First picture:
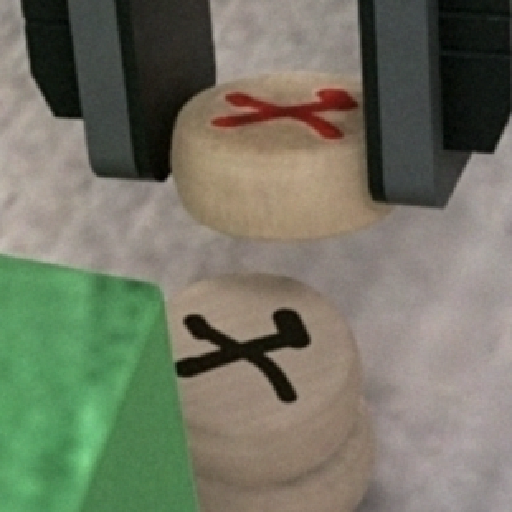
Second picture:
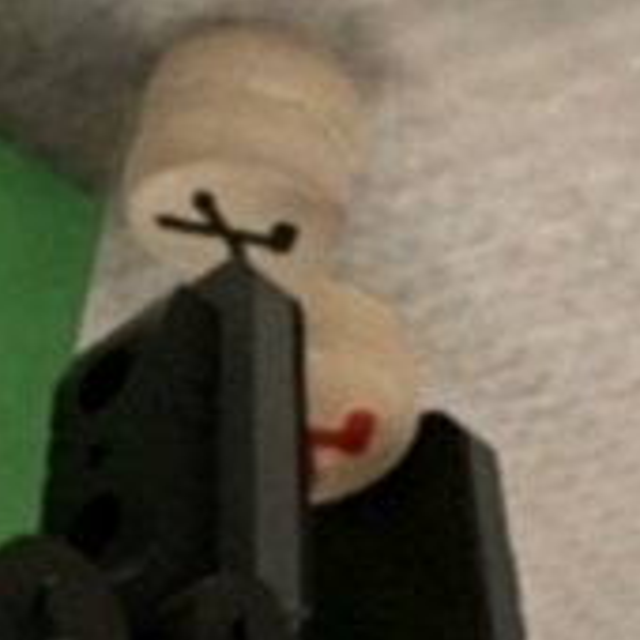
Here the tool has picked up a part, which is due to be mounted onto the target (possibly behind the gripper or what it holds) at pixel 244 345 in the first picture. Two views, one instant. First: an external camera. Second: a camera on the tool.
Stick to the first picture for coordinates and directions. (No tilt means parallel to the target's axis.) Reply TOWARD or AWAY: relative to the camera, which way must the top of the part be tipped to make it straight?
TOWARD
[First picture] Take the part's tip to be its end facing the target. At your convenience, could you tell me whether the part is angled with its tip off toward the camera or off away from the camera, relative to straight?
Toward
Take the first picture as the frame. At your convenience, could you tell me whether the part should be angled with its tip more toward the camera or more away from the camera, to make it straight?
Away
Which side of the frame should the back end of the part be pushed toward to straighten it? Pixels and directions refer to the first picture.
Left
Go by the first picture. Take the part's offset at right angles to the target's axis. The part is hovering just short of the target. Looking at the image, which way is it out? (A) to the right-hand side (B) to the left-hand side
A
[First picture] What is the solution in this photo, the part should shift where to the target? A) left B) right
A
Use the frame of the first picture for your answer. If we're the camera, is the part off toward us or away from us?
away from us
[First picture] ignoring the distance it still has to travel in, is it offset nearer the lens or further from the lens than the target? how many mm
further from the lens, 5 mm
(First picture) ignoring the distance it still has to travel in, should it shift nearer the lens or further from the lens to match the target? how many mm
nearer the lens, 5 mm
